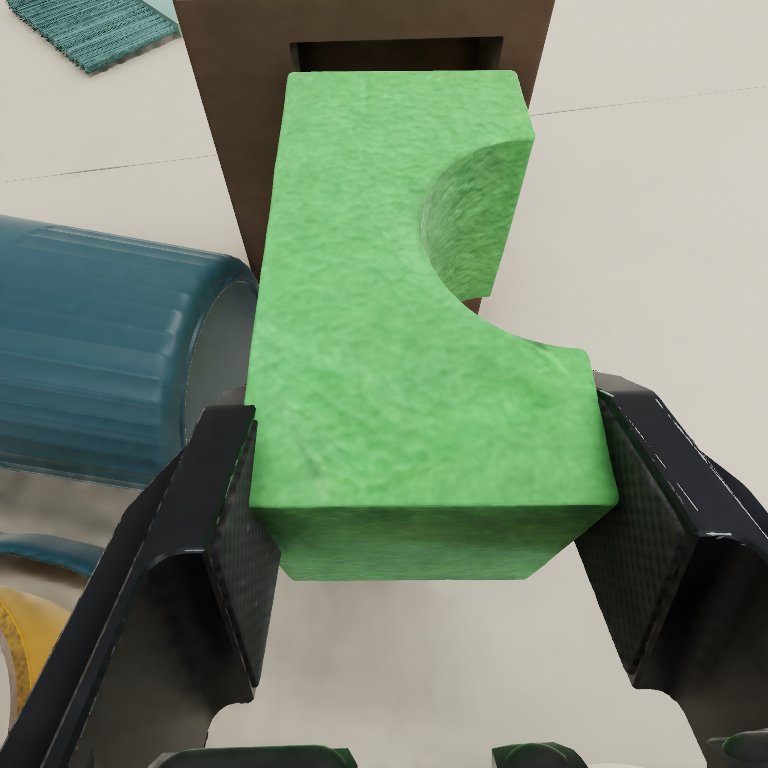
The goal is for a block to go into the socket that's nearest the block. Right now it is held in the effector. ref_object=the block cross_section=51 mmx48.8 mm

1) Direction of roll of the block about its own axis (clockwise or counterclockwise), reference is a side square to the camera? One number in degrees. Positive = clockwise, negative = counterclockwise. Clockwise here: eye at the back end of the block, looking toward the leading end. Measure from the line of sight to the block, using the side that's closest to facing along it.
4
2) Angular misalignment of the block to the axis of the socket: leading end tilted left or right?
right
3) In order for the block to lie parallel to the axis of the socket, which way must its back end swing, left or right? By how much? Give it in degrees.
3° right
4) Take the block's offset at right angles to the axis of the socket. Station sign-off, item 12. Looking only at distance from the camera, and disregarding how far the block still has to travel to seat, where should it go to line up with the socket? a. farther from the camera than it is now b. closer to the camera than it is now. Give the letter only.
a
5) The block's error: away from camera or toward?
Toward the camera.
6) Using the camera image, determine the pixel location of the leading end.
[399, 165]
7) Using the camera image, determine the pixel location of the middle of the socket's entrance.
[394, 134]
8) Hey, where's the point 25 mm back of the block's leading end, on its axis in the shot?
[402, 234]
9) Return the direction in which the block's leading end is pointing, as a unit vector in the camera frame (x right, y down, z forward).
[-0.01, -0.86, 0.52]
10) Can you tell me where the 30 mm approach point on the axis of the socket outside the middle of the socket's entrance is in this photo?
[404, 206]
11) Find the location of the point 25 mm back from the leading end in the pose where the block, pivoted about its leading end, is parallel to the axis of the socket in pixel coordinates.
[408, 233]
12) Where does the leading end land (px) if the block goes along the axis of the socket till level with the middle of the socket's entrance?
[393, 123]
